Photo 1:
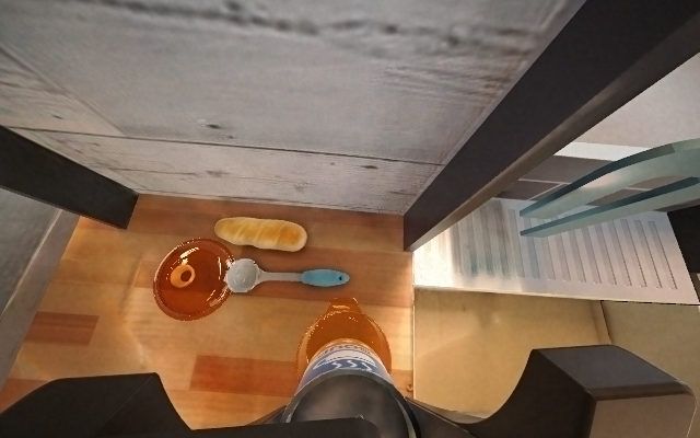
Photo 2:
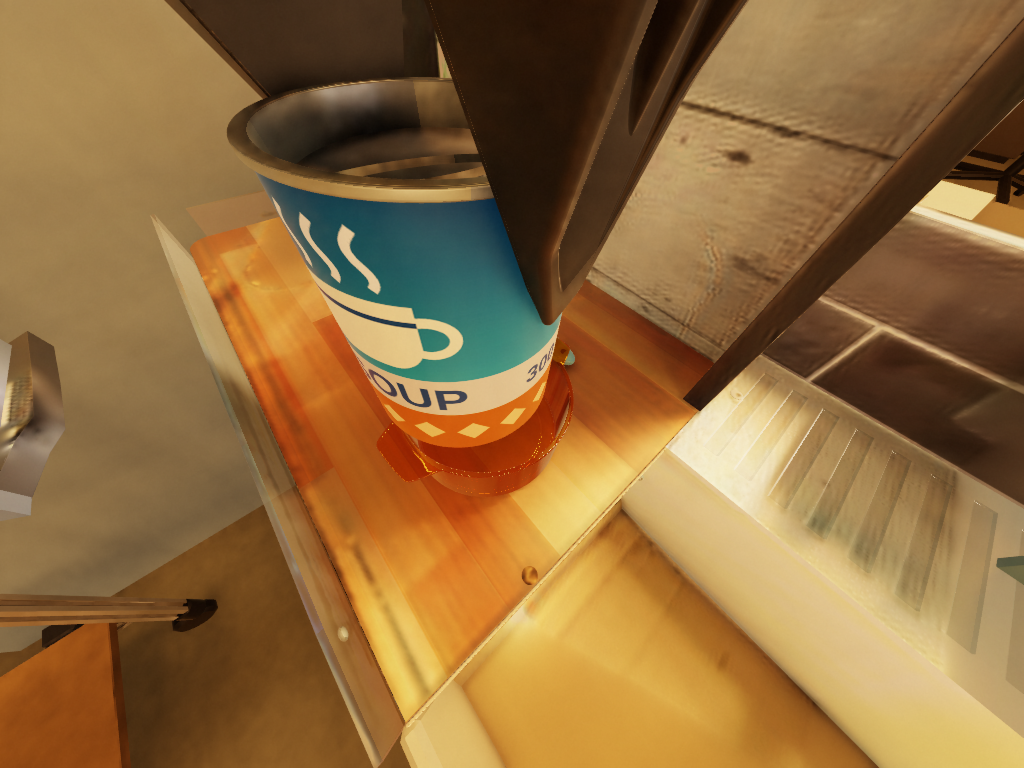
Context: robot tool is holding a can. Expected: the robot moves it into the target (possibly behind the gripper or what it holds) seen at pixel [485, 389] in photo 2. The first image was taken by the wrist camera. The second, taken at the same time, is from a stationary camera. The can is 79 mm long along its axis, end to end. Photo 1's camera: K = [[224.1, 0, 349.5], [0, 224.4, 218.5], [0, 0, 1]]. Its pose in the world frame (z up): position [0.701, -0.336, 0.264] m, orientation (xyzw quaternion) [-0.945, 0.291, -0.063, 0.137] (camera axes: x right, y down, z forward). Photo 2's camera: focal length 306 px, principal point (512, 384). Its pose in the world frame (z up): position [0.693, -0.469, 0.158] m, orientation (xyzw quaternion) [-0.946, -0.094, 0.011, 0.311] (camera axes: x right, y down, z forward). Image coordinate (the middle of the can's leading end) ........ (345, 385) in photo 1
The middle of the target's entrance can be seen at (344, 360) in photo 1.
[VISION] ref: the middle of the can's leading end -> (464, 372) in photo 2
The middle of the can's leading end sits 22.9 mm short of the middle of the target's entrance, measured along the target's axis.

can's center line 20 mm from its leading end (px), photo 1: (346, 397)
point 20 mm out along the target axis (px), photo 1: (344, 368)
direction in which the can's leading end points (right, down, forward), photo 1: [-0.04, 0.31, 0.95]
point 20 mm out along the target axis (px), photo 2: (483, 362)
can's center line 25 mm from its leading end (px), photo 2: (458, 325)
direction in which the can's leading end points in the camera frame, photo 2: [-0.04, 0.60, 0.80]
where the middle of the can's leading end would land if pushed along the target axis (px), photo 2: (469, 403)
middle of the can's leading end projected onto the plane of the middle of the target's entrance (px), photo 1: (344, 374)
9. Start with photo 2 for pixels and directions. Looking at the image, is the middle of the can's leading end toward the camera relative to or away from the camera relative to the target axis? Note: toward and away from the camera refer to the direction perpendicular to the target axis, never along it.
toward
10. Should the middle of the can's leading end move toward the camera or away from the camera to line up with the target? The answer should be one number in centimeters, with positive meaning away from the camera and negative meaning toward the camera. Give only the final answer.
0.7
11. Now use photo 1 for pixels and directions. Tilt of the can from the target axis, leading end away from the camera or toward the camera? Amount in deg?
1° away
